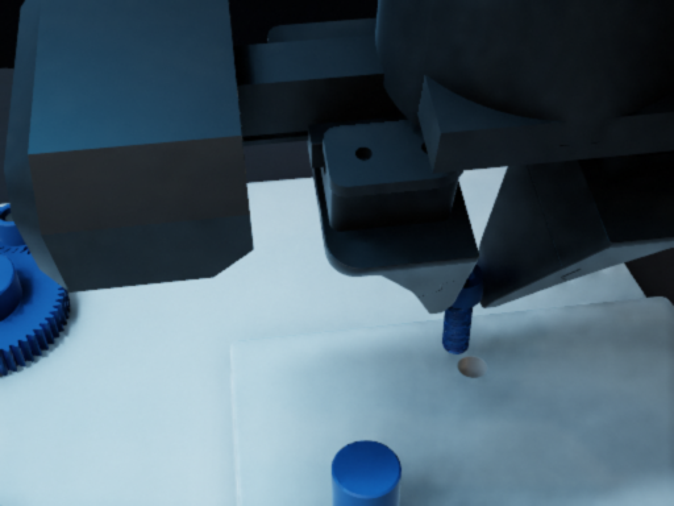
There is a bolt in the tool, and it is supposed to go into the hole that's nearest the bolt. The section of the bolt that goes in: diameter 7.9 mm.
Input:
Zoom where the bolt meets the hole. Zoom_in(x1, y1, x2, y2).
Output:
zoom_in(320, 250, 520, 450)
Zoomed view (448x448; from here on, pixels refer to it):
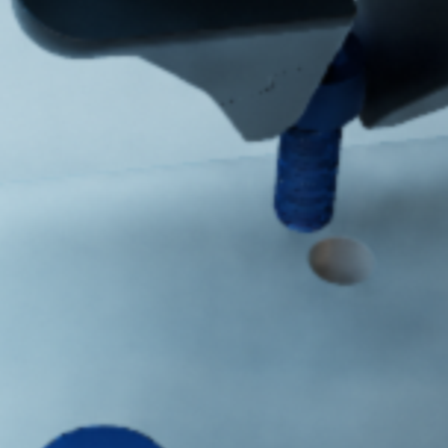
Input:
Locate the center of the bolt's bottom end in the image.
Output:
(303, 210)
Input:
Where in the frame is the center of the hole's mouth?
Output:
(341, 259)
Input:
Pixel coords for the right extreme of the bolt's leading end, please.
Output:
(333, 214)
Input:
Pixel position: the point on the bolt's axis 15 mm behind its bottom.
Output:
(311, 127)
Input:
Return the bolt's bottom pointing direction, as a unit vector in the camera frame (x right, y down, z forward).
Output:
[0.03, 0.77, 0.63]
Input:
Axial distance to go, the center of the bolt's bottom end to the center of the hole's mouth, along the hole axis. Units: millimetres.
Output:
14.4 mm
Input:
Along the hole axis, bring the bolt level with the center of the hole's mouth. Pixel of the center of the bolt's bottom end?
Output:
(294, 285)
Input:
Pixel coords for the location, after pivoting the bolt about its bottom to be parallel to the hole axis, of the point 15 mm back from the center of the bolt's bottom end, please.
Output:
(312, 127)
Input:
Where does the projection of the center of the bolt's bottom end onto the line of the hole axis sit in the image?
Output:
(351, 185)
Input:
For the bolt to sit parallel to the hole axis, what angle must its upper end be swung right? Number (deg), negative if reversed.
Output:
1
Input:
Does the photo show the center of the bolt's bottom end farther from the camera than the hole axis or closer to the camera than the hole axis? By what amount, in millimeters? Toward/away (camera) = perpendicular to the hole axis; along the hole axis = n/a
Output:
6.0 mm closer
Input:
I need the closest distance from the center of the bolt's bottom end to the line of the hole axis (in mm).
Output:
8.5
